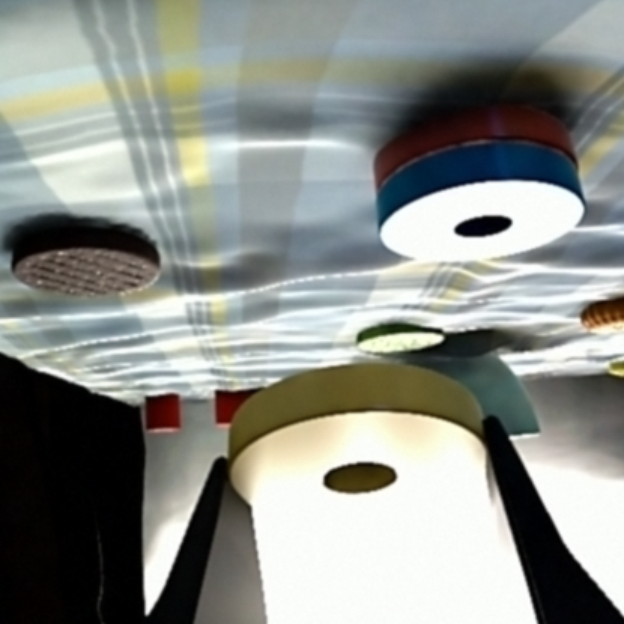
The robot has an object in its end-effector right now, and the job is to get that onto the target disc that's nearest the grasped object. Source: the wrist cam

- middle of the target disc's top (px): (483, 226)
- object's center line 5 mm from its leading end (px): (358, 460)
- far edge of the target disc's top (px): (477, 260)
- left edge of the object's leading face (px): (236, 451)
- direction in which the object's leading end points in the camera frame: [-0.05, -0.80, 0.59]
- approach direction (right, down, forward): [-0.08, -0.98, 0.17]
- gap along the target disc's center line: 41.7 mm
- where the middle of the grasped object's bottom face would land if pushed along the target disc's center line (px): (337, 216)
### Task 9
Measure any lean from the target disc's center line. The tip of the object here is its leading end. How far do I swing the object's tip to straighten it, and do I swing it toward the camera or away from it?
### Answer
26°, toward the camera
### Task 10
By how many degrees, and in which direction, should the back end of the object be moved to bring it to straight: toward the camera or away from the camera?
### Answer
26°, away from the camera
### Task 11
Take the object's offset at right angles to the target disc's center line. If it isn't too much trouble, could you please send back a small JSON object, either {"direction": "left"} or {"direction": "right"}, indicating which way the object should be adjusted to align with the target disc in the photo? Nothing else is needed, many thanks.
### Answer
{"direction": "right"}
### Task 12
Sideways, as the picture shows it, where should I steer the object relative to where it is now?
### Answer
Further right
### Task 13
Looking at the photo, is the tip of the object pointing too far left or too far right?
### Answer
It's pointing too far left.
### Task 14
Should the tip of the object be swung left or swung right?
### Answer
It should be swung right.
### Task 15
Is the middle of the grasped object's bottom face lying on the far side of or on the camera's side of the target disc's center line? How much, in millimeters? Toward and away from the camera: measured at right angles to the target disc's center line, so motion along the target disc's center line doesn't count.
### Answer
14.8 mm to the camera's side
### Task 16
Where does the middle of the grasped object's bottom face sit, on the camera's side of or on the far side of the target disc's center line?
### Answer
camera's side
